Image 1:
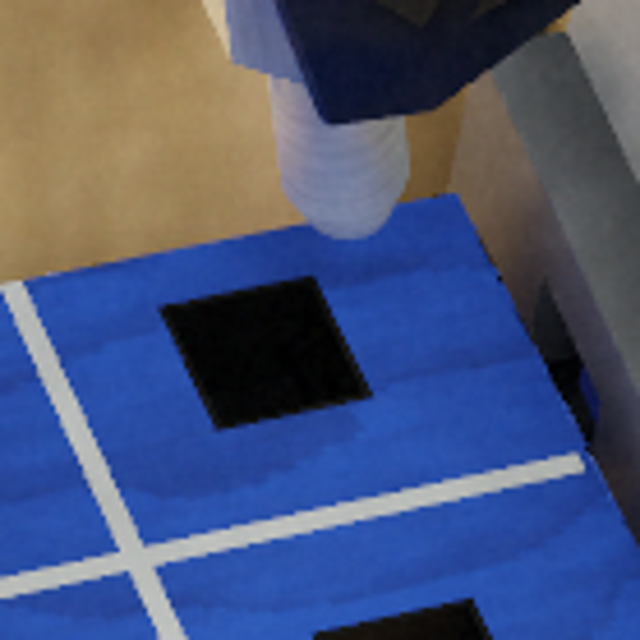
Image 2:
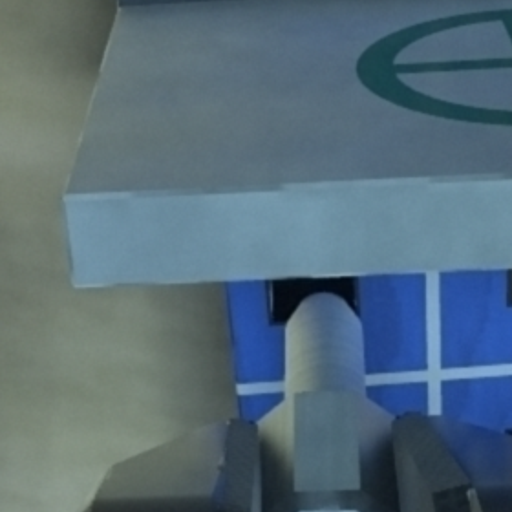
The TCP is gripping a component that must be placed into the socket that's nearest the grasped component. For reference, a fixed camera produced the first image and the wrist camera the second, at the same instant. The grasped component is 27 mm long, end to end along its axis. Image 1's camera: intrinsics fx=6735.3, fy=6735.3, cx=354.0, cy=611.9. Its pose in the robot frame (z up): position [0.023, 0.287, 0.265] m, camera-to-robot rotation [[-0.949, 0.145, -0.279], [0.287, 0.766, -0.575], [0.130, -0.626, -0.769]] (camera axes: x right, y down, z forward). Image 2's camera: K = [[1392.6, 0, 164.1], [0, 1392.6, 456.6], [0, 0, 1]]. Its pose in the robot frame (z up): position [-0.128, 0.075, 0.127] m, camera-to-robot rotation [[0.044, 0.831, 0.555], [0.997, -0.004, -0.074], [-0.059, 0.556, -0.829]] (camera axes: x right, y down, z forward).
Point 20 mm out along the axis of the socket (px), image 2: (318, 394)
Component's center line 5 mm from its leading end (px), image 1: (341, 144)
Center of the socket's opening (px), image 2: (311, 281)
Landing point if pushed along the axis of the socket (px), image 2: (318, 253)
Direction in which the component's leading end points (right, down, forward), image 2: [0.06, -0.72, 0.70]
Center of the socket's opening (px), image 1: (265, 352)
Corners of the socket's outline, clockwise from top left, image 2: (265, 246), (352, 239), (356, 315), (272, 322)
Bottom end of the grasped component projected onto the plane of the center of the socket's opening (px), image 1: (321, 354)
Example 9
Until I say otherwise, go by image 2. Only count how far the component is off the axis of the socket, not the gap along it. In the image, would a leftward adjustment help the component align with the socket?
Yes
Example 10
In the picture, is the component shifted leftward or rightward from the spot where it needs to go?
It's shifted rightward.
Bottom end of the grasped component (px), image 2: (323, 309)
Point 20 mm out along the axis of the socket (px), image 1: (315, 81)
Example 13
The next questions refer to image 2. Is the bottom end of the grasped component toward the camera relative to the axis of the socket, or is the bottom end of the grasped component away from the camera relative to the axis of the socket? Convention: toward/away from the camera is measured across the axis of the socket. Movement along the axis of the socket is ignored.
Toward
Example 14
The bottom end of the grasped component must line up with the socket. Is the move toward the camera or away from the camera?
Away
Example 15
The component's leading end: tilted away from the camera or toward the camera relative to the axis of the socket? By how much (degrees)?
Toward, 12°
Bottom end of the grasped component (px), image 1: (349, 210)
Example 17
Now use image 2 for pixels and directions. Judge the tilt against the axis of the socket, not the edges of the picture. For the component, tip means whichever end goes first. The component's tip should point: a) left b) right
a
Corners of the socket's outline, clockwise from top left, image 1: (166, 310), (309, 281), (365, 394), (220, 424)
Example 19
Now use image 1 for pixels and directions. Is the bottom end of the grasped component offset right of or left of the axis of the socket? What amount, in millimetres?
Right, 2.8 mm
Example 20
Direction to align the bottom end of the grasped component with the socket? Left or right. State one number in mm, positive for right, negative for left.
-2.8
